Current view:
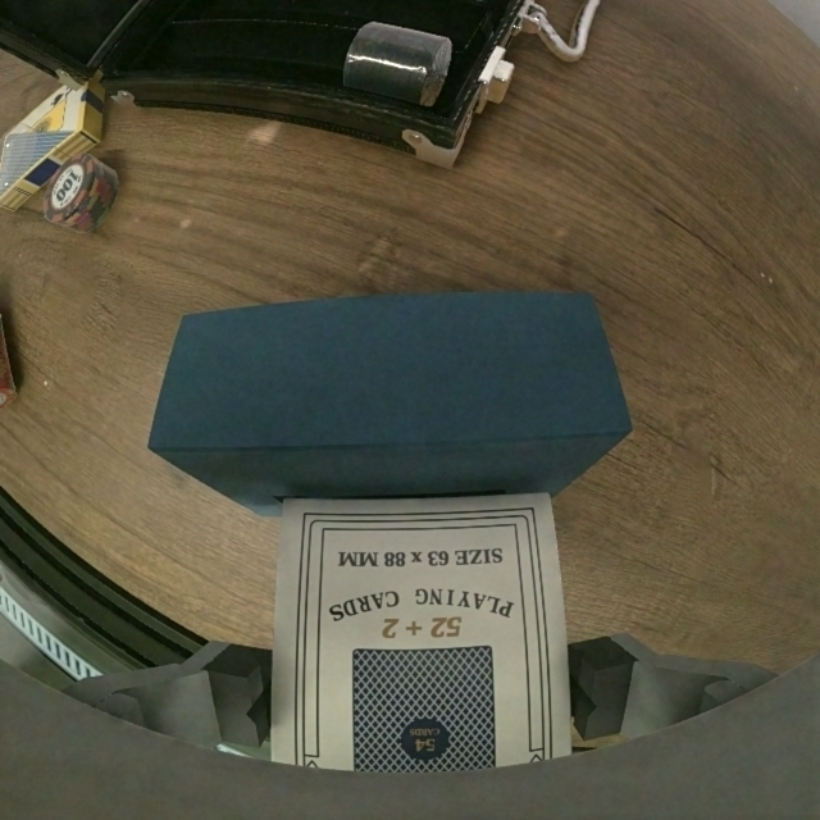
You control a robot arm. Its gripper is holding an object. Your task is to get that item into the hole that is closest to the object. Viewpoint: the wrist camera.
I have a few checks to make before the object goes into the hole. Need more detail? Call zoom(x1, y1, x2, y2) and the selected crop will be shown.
zoom(130, 320, 630, 820)
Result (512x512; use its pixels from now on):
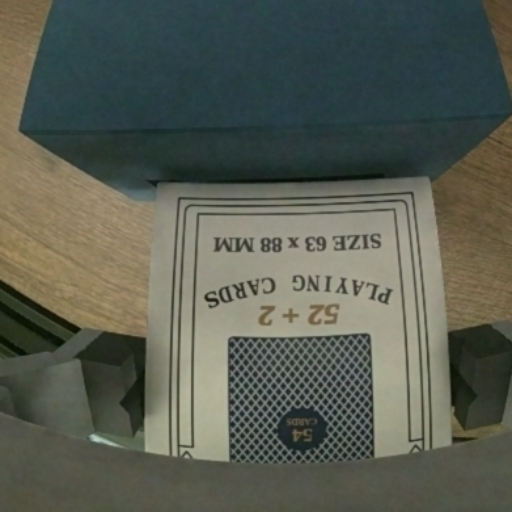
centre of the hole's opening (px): (274,188)
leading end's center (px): (293,193)
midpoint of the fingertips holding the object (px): (297,369)
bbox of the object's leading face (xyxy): [156, 174, 430, 203]
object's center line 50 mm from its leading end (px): (298,400)
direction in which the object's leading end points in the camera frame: [-0.01, -0.85, 0.53]
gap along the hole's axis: 4 mm
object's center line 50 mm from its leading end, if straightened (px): (301,395)
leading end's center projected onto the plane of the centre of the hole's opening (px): (293,176)

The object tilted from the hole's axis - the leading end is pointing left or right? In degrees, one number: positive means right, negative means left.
1

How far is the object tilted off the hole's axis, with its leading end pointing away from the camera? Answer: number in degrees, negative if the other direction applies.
6

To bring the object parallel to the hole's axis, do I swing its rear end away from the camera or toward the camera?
away

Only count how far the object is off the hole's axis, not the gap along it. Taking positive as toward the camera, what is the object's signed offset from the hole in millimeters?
+12 mm

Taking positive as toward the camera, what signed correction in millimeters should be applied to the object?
-12 mm

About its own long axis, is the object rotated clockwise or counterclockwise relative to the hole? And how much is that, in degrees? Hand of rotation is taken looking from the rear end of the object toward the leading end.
clockwise, 1 degree
